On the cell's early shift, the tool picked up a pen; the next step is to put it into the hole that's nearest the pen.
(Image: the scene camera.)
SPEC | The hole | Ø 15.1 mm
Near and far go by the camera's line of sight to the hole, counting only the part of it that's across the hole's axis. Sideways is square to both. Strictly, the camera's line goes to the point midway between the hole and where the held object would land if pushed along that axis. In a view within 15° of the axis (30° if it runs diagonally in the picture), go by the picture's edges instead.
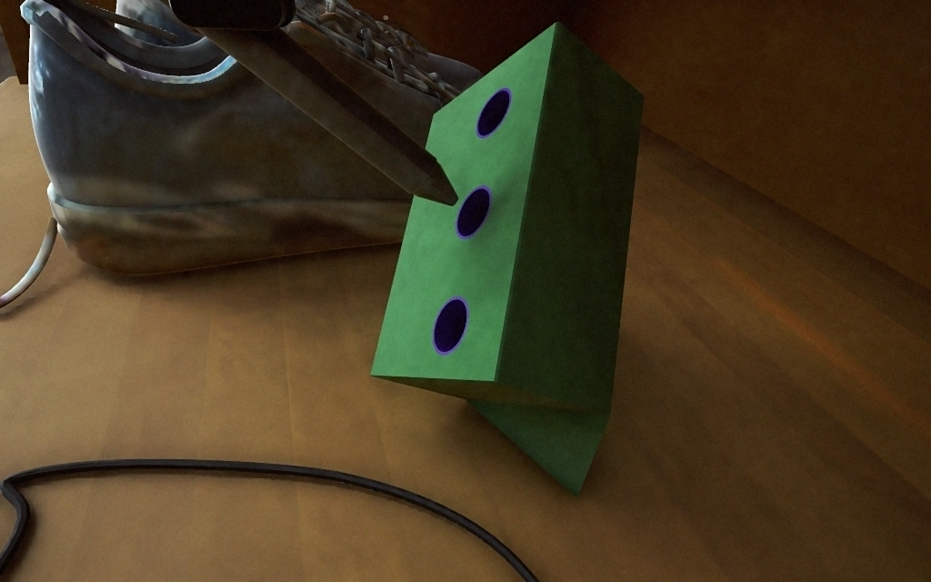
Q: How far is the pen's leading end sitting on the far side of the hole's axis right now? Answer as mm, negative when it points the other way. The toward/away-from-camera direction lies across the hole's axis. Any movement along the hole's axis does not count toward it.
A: 0

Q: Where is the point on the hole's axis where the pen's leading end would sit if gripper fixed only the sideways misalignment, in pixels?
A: [455, 203]

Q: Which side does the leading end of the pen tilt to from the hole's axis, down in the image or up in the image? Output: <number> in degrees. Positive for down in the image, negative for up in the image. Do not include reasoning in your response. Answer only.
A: 11.1

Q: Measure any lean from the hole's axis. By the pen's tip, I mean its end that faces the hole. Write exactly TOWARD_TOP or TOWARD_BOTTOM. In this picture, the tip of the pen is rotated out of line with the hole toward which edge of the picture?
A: TOWARD_BOTTOM

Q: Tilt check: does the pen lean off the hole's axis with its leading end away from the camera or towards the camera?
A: towards

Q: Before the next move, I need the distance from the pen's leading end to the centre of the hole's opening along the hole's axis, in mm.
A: 6

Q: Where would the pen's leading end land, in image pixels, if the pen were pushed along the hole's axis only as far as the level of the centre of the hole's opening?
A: [473, 211]

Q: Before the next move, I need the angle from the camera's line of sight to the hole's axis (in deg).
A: 60.8

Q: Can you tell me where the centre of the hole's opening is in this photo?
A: [472, 212]

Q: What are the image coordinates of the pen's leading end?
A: [456, 202]

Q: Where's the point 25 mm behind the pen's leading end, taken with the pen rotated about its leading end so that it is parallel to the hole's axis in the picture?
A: [379, 163]

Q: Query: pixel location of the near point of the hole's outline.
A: [484, 218]
